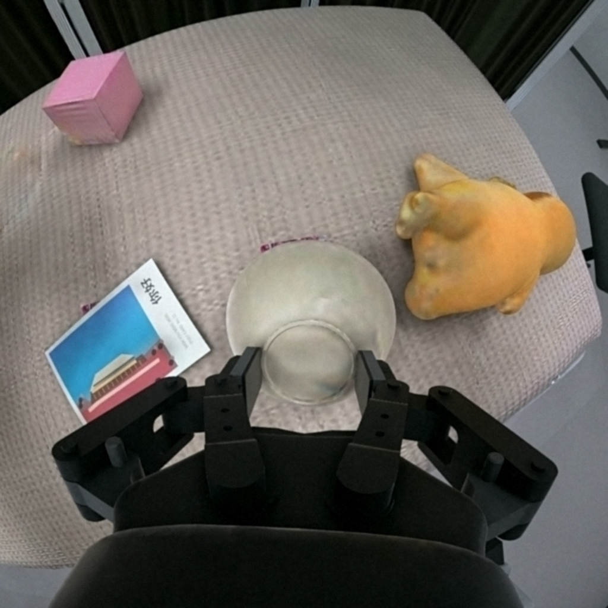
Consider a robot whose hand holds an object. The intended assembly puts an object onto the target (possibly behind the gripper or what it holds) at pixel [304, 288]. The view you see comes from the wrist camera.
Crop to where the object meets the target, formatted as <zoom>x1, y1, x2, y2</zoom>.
<zoom>110, 160, 400, 450</zoom>
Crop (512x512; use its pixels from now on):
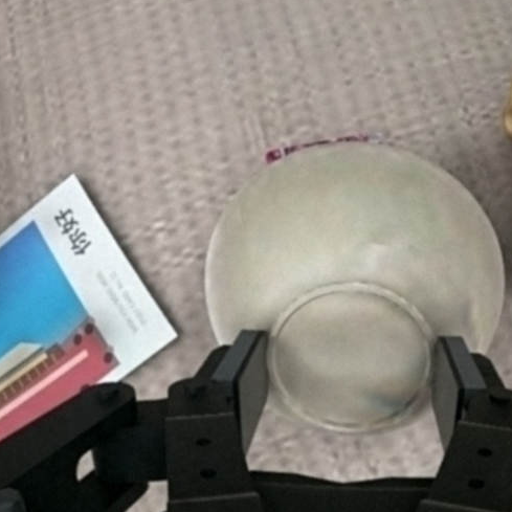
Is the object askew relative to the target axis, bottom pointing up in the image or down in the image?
up
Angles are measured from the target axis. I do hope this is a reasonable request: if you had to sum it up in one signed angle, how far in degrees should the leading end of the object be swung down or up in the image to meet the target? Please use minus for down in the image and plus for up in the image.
-25°
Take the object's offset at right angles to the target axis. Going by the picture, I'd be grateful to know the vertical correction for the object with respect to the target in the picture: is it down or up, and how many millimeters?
Up, 32.9 mm
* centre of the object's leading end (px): (354, 290)
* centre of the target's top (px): (343, 227)
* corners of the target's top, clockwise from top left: (263, 150), (382, 130), (423, 306), (300, 333)
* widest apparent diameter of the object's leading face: 298 px
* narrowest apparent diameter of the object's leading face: 273 px
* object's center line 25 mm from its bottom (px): (353, 316)
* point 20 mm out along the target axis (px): (348, 218)
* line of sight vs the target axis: 13°
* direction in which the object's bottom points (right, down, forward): [0.04, -0.29, 0.96]
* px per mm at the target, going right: 2.1
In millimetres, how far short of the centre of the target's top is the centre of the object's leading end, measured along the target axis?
Hard to tell when looking along the axis: about 31 to 58 mm. A look from the side would help.
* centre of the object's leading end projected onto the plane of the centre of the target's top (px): (341, 297)
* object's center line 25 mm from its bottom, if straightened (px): (364, 285)
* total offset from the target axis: 32.9 mm
